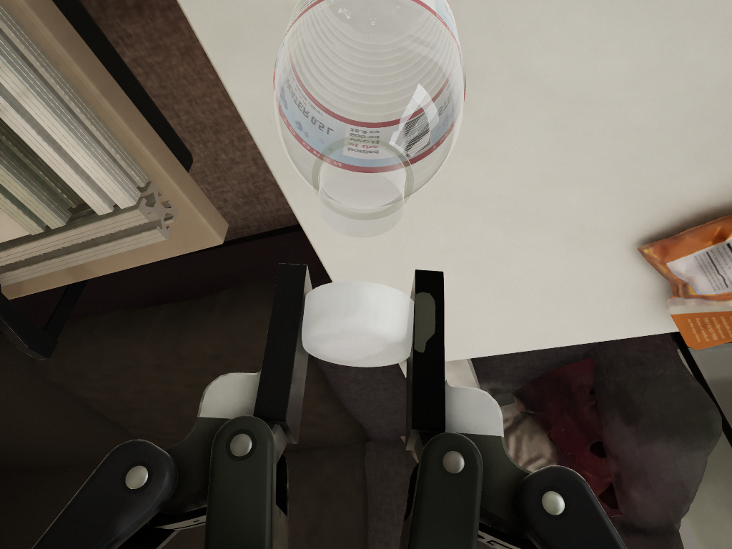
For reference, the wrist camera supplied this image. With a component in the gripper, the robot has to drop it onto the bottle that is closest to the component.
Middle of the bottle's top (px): (360, 206)
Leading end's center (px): (360, 306)
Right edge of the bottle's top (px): (404, 209)
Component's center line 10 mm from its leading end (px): (357, 344)
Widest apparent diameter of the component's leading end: 114 px
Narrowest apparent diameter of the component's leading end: 47 px
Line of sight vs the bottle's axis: 40°
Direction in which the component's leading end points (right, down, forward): [0.07, -0.88, 0.47]
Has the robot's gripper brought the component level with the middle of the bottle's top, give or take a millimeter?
No
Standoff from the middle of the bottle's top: 21.6 mm
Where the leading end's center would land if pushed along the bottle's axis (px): (364, 245)
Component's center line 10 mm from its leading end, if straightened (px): (358, 339)
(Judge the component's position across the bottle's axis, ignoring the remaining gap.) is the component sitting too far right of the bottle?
yes
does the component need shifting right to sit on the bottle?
no
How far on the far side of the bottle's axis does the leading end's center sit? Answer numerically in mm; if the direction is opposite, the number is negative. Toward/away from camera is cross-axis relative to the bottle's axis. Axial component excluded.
14.0
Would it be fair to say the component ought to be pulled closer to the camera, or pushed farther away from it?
pulled
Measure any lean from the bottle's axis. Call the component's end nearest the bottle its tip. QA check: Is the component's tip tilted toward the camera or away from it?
The tip is tilted 14° toward the camera.
